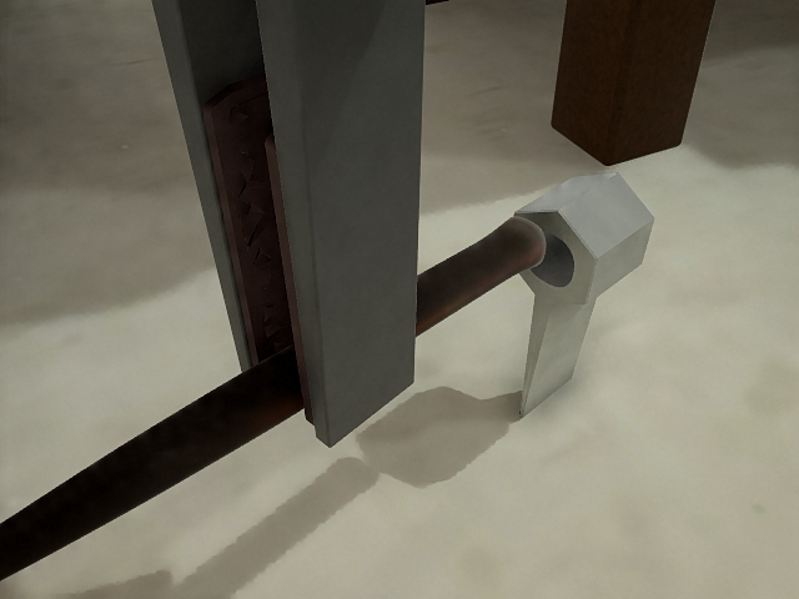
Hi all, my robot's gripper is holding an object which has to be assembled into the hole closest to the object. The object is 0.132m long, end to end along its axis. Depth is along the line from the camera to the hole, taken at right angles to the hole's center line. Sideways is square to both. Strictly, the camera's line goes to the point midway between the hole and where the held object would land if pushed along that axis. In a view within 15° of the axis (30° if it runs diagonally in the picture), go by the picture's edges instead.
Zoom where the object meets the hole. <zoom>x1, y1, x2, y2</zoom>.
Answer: <zoom>350, 110, 630, 390</zoom>
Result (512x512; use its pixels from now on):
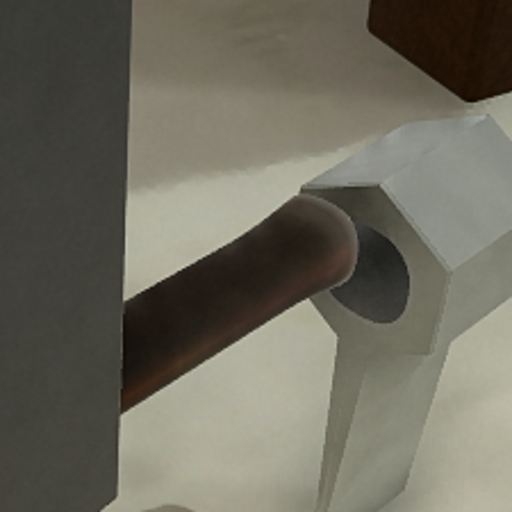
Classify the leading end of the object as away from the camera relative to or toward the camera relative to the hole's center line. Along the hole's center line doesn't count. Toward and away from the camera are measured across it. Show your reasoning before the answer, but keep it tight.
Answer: Leading end at (324, 236), hole at (363, 271)
Gap along the axis ≈ 5.3 mm
Pushed straight in, it lands at (351, 219)
Its miss has a component of 19.0 px toward the camera
Scale that way ≈ 5.65 px/mm
Offset = 19.0 / 5.65 = 3.4 mm
Answer: toward
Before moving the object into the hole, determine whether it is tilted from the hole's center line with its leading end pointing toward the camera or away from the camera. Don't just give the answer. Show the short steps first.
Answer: Leading end at (324, 236)
30 mm back along its center line: (161, 333)
If it were straight, that would be at (149, 346)
The difference has a component of 16.5 px toward the camera
At about 5.25 px/mm, that's 16.5 / 5.25 = 3.1 mm
Its back end leans asin(3.1 / 30) = 6° that way, so its leading end points away from the camera
Answer: away
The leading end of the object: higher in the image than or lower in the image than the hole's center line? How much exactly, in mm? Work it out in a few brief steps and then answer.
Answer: Leading end at (324, 236), hole at (363, 271)
Gap along the axis ≈ 5.3 mm
Pushed straight in, it lands at (351, 219)
Its miss has a component of 50.7 px up in the image
Scale that way ≈ 8.15 px/mm
Offset = 50.7 / 8.15 = 6.2 mm
Answer: higher, 6.2 mm
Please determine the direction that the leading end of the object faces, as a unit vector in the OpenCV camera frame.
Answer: [0.68, -0.39, 0.62]
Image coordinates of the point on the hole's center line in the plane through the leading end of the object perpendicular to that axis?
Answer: (336, 289)
